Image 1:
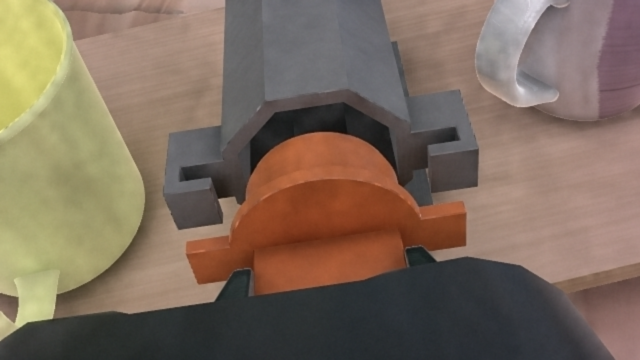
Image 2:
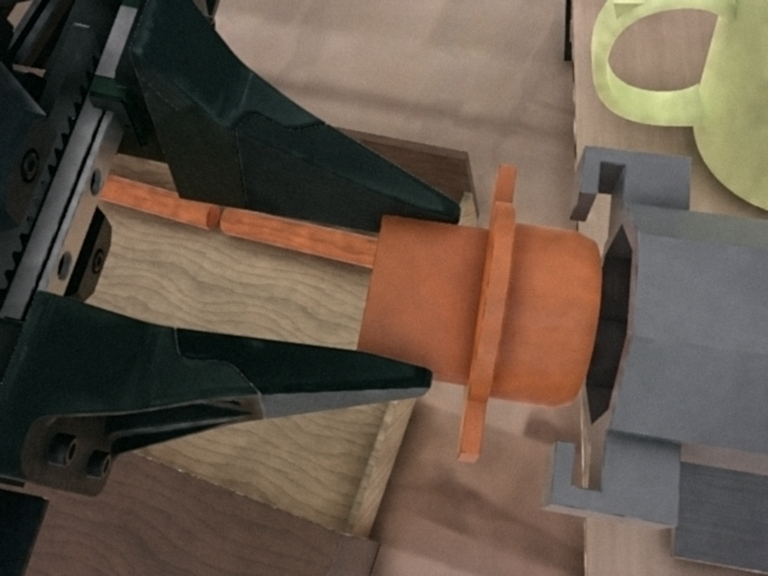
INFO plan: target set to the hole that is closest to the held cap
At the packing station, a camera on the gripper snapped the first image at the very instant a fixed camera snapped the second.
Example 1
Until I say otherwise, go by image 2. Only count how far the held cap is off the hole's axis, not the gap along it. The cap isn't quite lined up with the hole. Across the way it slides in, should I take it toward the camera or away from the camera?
toward
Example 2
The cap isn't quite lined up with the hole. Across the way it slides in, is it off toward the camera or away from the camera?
away
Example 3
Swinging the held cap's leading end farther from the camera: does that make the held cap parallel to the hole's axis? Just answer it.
No
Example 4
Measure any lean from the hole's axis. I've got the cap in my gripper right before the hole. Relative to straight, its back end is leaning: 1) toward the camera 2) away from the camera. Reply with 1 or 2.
1
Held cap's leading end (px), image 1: (321, 185)
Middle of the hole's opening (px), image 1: (320, 165)
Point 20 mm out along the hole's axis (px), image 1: (326, 224)
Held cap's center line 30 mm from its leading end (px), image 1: (330, 276)
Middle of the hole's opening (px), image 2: (606, 325)
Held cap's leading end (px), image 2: (580, 322)
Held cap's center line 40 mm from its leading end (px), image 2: (397, 293)
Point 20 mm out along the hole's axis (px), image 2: (511, 311)
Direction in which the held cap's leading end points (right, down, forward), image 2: [0.98, 0.15, -0.09]
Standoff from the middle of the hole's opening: 5.2 mm
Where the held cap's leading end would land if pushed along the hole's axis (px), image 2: (604, 325)
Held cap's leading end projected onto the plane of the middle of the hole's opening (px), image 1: (319, 171)
